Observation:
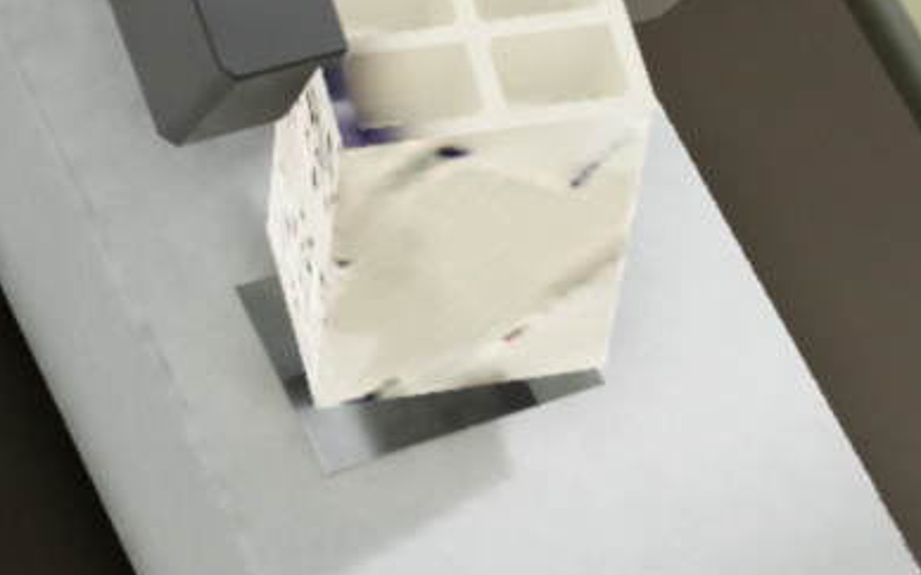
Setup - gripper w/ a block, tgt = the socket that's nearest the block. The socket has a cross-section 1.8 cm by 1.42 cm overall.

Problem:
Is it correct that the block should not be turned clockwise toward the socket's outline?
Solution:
Yes

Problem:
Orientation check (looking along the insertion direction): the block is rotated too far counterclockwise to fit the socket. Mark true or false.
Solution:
False

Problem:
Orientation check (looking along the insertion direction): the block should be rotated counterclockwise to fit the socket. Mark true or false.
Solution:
True

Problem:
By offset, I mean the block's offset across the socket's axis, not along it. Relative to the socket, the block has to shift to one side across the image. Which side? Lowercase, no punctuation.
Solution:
left

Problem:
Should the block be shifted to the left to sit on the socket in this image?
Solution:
Yes

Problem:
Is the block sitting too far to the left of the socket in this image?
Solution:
No

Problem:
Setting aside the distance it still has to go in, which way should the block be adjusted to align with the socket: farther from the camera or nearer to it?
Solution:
Farther

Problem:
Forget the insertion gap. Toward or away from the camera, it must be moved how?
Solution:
Away from the camera

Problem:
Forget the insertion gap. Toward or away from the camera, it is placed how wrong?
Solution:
Too much toward the camera
